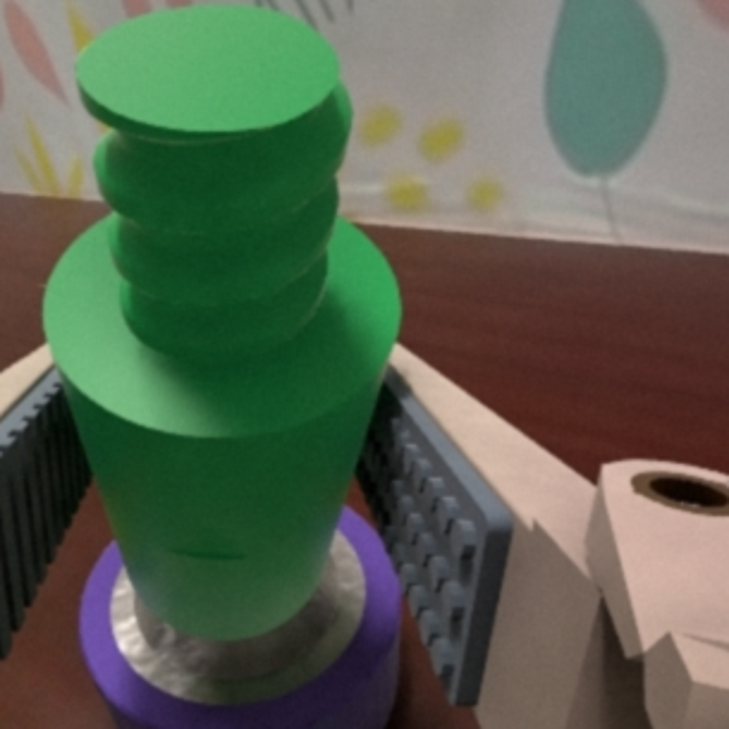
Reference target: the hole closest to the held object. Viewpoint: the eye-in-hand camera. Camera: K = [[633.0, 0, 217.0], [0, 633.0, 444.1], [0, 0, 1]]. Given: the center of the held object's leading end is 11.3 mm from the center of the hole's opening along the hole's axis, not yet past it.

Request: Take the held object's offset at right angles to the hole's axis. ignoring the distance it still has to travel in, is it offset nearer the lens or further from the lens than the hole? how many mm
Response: further from the lens, 3.2 mm
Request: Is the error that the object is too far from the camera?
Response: Yes
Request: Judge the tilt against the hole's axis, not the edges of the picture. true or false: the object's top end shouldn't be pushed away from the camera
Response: false
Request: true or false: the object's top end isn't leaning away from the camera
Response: true
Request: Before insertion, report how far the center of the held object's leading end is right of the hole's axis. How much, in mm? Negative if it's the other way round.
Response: -0.3
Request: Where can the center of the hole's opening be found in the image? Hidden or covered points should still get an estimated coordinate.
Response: (235, 585)
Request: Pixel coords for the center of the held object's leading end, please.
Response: (224, 538)
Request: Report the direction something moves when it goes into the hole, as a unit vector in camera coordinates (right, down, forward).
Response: [0.15, 0.78, 0.61]
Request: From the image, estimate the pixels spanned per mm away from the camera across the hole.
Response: 3.7
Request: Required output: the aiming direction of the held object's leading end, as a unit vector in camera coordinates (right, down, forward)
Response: [0.02, 0.56, 0.83]
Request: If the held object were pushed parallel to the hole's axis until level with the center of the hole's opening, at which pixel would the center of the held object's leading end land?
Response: (231, 574)
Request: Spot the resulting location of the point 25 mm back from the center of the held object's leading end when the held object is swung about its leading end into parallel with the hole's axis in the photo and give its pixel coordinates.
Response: (205, 443)
